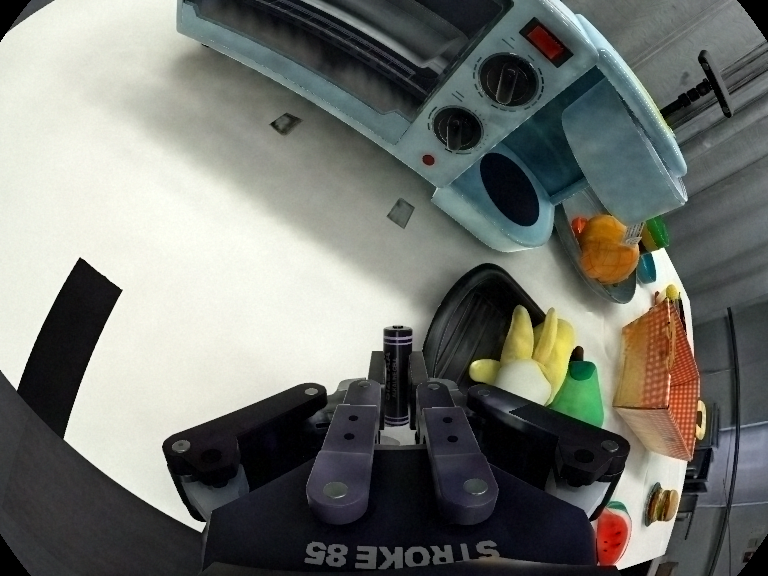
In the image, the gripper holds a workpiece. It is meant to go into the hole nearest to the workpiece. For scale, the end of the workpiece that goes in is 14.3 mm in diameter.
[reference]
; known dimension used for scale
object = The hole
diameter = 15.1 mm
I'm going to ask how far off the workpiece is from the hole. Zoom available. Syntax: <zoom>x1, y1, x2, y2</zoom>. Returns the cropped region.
<zoom>320, 300, 480, 460</zoom>
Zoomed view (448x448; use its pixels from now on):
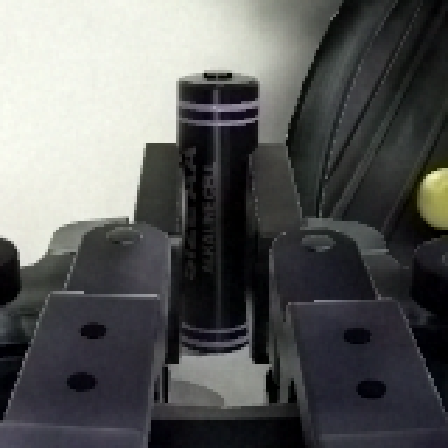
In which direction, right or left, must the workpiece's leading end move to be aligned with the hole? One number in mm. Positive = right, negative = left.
-3.1
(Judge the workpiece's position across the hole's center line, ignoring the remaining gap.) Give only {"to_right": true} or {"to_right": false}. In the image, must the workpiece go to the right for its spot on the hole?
{"to_right": false}
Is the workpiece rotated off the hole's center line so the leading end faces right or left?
right
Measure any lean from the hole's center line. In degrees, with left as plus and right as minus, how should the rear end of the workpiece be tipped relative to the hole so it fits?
-11°
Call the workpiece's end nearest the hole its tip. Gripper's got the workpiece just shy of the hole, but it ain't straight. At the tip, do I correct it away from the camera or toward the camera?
Toward
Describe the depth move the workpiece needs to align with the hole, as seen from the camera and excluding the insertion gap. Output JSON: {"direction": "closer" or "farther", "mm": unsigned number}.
{"direction": "closer", "mm": 5.1}
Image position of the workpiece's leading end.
(214, 338)
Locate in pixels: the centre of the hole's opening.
(184, 394)
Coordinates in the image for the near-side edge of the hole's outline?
(180, 407)
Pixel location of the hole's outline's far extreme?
(187, 381)
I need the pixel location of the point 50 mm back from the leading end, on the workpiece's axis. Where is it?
(217, 73)
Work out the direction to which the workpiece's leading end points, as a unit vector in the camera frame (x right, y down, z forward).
[0.00, 1.00, 0.03]
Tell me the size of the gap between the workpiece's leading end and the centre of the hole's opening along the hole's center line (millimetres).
10.3 mm
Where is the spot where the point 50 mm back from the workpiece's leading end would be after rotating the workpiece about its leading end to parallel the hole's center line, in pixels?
(271, 76)
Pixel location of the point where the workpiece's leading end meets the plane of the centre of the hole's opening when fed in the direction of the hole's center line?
(202, 389)
